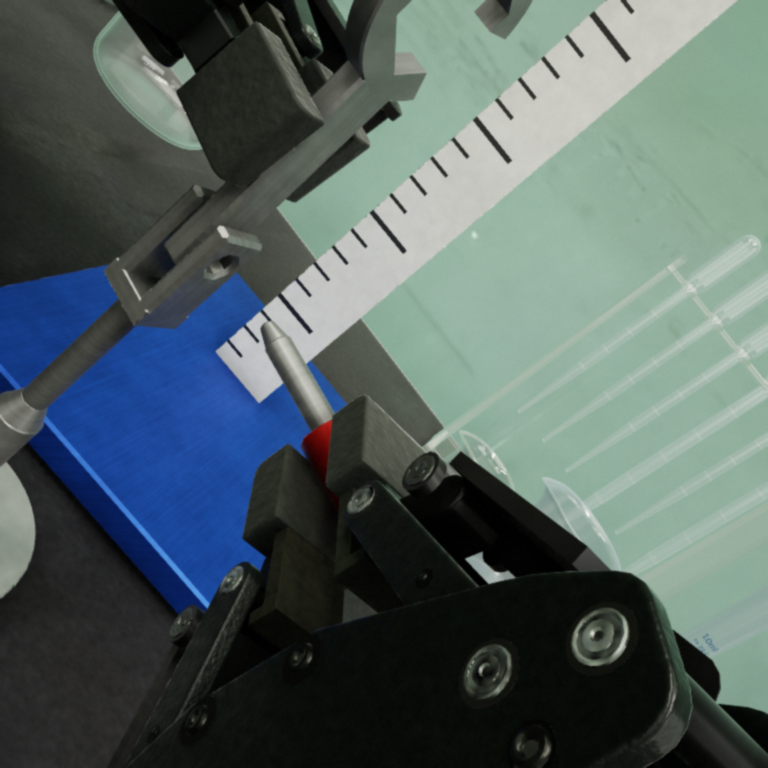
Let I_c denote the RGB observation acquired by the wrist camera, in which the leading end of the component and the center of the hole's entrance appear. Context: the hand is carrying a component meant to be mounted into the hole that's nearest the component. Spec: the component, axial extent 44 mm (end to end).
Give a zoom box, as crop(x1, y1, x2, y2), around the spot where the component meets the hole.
crop(70, 170, 410, 510)
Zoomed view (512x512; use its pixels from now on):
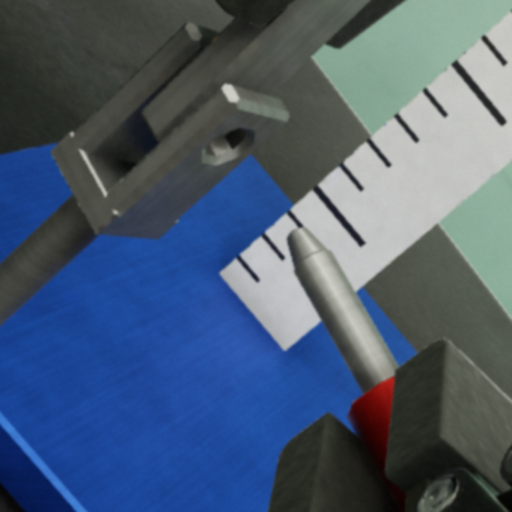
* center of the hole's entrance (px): (228, 146)
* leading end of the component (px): (295, 232)
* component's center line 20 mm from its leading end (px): (379, 377)
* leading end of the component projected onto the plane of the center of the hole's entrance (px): (234, 129)
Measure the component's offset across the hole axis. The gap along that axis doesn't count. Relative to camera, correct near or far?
Far
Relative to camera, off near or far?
Near
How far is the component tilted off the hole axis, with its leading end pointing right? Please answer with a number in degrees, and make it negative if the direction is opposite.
0.6
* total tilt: 0.7°
